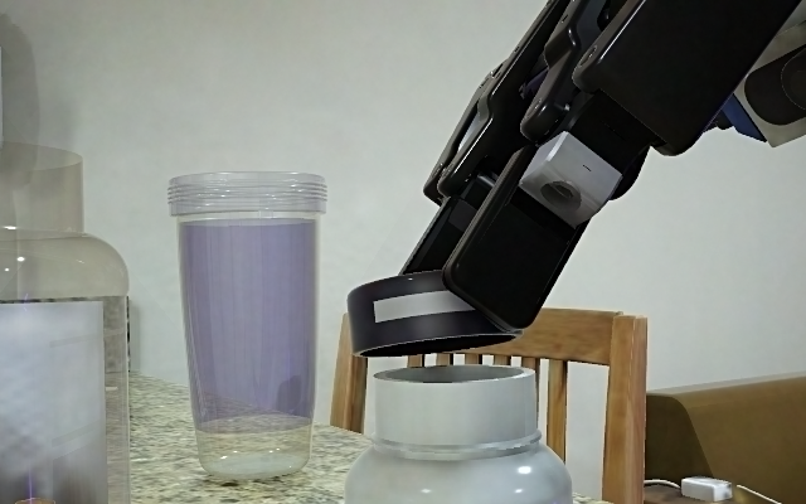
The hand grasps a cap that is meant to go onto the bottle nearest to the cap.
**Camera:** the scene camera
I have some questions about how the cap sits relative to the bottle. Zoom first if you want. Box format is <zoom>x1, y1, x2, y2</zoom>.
<zoom>270, 134, 640, 504</zoom>
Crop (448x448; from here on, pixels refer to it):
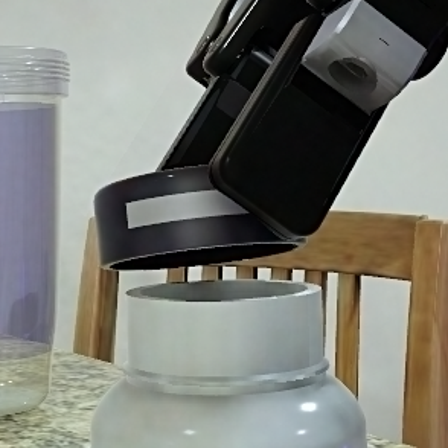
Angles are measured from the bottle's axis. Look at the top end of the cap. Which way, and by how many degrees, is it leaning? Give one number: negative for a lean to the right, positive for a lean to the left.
+5°
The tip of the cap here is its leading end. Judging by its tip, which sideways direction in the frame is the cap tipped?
Right
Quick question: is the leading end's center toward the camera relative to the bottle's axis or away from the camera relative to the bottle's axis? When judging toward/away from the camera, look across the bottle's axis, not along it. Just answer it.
away
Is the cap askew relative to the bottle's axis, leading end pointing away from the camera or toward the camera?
toward
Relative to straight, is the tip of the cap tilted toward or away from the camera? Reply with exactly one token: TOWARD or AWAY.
TOWARD
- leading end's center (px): (203, 257)
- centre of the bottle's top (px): (223, 289)
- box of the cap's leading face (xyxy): [100, 241, 307, 271]
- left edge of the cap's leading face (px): (100, 268)
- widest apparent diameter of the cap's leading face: 209 px
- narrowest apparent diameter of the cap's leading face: 18 px
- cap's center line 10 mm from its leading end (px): (197, 205)
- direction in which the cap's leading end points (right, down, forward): [0.11, 0.98, -0.19]
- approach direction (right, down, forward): [0.03, 1.00, -0.02]
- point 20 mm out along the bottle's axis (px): (219, 180)
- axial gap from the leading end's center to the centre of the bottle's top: 5.3 mm
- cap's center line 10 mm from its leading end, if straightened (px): (202, 204)
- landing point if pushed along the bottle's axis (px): (204, 285)
